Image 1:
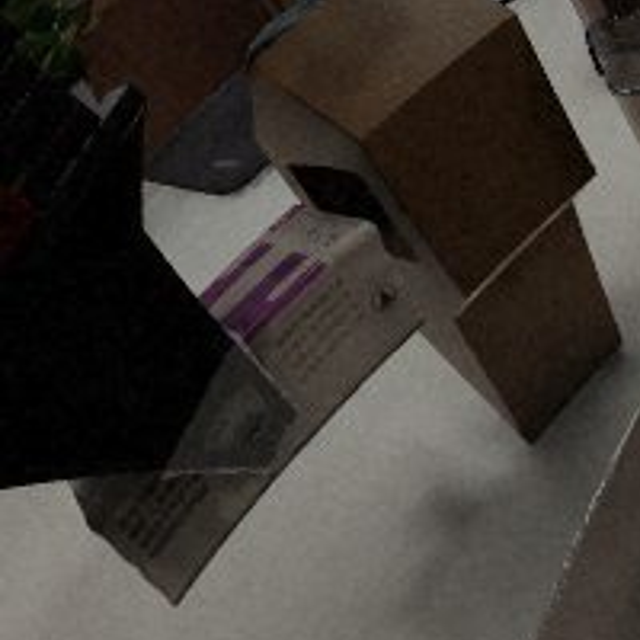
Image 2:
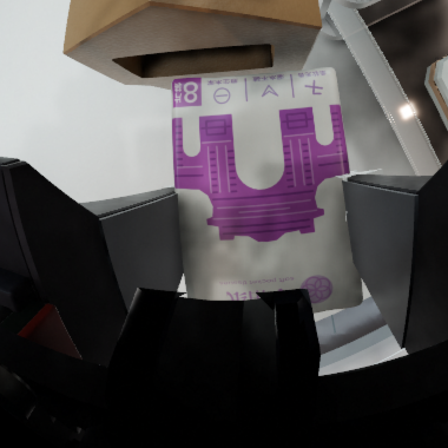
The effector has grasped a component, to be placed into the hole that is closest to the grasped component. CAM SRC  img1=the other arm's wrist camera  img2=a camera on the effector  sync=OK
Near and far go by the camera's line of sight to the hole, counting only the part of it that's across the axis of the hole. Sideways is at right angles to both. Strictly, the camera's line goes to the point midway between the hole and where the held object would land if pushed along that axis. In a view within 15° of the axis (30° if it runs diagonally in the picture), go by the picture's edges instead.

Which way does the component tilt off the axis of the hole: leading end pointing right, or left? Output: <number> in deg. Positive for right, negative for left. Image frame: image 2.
1
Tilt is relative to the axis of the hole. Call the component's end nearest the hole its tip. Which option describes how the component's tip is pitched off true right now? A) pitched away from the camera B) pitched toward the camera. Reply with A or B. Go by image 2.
A
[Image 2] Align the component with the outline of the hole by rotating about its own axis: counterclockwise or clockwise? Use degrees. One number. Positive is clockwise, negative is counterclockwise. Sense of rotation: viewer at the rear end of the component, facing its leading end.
0
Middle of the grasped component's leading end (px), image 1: (358, 254)
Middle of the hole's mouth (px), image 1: (348, 210)
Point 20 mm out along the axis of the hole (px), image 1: (286, 276)
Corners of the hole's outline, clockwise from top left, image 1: (283, 162), (356, 170), (423, 266), (342, 242)
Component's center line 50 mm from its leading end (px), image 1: (188, 428)
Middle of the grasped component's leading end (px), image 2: (254, 83)
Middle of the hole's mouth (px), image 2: (196, 63)
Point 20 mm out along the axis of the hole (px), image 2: (198, 121)
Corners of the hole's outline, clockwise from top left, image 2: (107, 58), (275, 42), (273, 67), (142, 78)
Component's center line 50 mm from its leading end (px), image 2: (268, 231)
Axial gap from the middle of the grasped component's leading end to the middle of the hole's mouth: 8 mm
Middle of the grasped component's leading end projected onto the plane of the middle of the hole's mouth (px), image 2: (252, 61)
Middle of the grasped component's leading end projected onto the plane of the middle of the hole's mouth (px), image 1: (385, 227)
